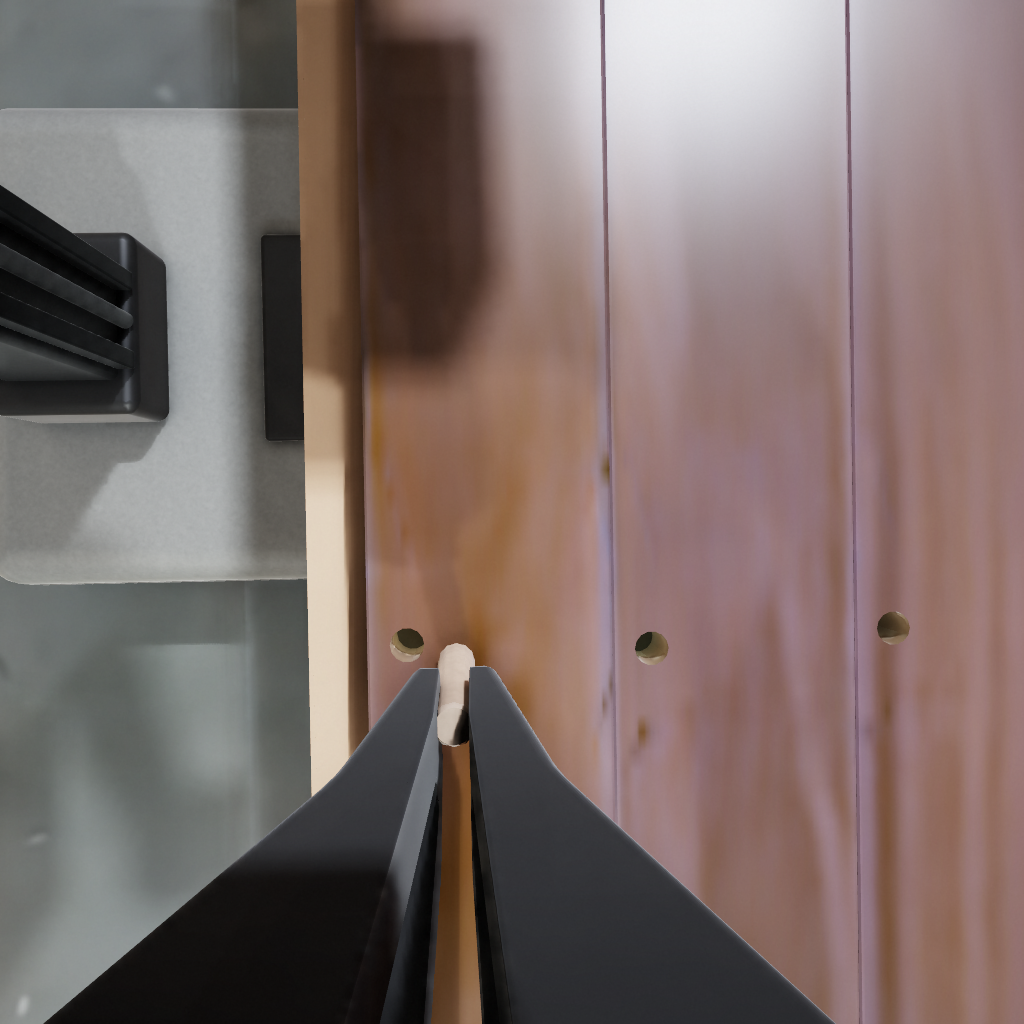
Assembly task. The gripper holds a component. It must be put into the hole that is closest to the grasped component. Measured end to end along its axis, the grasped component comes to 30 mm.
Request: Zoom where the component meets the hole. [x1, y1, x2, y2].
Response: [320, 550, 530, 760]
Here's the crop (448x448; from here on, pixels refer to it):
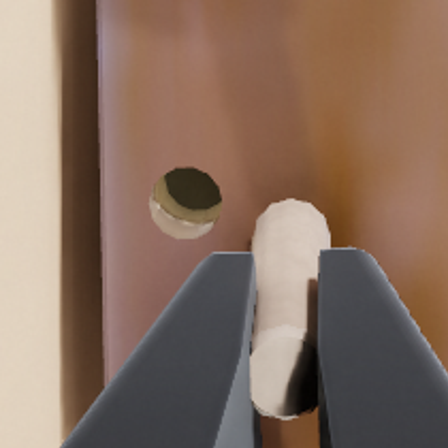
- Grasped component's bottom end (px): x=291, y=234
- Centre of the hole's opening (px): x=185, y=203
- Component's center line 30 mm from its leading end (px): x=285, y=376
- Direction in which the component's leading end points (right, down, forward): [-0.05, -0.10, 0.99]
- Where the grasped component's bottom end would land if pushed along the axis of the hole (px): x=292, y=227

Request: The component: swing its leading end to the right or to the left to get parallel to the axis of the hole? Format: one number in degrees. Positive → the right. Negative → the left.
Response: 1

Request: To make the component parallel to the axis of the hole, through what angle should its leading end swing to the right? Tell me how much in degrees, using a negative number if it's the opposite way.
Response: 1

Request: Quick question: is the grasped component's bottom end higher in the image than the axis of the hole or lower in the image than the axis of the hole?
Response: Lower

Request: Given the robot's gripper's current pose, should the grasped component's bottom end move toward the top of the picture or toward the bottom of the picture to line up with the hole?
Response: Up

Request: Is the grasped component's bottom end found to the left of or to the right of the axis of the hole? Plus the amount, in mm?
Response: Right, 8.0 mm

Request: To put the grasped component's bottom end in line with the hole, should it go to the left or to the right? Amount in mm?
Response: Left, 8.0 mm

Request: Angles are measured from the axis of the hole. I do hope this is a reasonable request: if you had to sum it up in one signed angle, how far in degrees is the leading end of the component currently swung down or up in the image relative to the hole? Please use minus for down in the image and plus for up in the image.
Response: +5°

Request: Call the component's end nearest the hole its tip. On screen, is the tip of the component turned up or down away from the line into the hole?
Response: up
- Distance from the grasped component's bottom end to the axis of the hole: 8.2 mm
